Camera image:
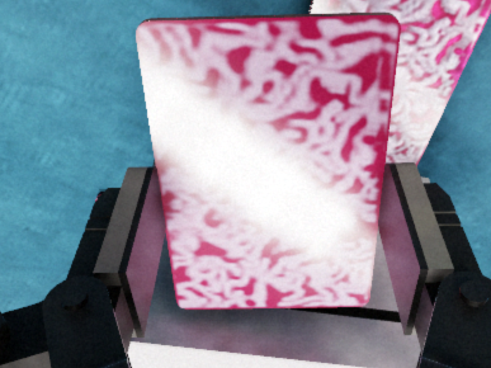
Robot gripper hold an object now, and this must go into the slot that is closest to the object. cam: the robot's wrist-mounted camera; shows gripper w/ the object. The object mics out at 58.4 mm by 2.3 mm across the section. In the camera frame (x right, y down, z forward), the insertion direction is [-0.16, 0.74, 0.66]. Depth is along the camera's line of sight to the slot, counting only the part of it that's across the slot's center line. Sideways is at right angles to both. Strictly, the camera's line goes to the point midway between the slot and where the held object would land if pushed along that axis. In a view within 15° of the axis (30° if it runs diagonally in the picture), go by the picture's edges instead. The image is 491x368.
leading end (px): [272, 305]
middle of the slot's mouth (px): [337, 309]
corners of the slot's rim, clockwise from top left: [248, 294], [422, 315], [424, 324], [248, 303]
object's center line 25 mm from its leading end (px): [271, 242]
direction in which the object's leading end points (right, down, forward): [0.03, 0.84, 0.54]
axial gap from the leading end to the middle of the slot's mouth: 8.4 mm
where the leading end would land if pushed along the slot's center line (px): [268, 320]
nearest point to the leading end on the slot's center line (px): [344, 294]
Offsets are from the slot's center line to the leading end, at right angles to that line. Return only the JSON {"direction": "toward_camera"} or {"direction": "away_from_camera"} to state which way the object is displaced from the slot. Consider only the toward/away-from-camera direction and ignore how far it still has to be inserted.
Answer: {"direction": "toward_camera"}
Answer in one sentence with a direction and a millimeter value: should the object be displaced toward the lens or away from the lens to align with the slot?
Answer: It should be displaced 14.8 mm away from the lens.
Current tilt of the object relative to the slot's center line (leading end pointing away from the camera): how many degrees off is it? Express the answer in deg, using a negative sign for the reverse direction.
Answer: -5
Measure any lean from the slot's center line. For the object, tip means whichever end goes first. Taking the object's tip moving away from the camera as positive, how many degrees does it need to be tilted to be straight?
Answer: 5°
